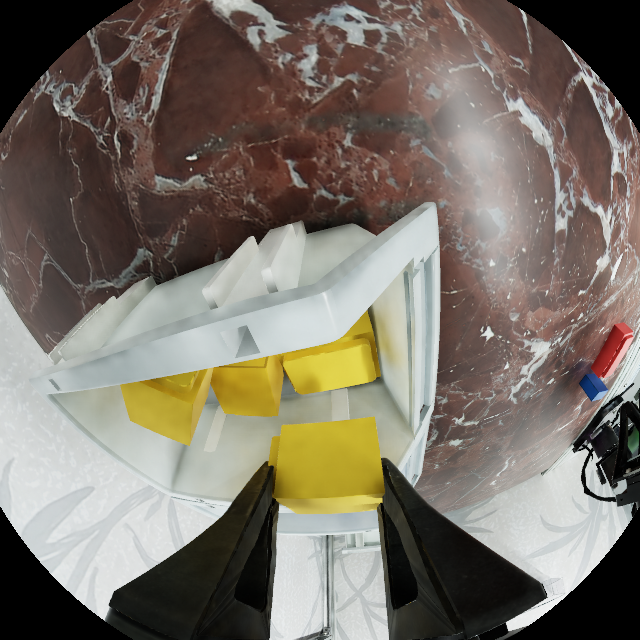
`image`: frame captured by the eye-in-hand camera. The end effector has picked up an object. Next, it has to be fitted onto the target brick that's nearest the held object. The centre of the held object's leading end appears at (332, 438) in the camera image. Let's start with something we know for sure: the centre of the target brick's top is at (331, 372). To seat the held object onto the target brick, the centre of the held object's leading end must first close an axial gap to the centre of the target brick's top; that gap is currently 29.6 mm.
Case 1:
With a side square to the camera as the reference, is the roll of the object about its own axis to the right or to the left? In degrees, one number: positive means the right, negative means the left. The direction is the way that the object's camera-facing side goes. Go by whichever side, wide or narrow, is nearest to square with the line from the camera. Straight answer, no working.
-7.5
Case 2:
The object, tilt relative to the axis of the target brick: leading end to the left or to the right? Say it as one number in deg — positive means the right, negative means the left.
0.6
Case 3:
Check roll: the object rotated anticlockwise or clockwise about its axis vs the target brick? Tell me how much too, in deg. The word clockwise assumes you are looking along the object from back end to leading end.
5.4° clockwise
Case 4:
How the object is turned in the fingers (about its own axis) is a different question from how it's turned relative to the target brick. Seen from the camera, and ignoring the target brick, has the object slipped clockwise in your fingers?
No
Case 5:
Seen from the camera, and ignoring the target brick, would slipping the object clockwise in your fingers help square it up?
Yes
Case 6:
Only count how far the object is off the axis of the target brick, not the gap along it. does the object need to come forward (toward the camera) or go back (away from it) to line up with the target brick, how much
forward, 13.0 mm
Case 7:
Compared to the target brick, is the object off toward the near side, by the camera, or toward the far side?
Toward the far side, 13.0 mm.
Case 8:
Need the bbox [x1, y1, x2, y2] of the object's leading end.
[281, 415, 375, 455]
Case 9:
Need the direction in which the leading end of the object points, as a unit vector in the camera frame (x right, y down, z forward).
[0.01, -0.59, 0.81]
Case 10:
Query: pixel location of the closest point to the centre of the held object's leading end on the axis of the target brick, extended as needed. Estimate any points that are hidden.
(333, 423)
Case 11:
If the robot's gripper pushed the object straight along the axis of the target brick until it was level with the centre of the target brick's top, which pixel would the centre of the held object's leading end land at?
(330, 389)
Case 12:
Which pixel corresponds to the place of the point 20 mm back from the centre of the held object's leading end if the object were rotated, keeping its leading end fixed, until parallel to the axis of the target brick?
(334, 479)
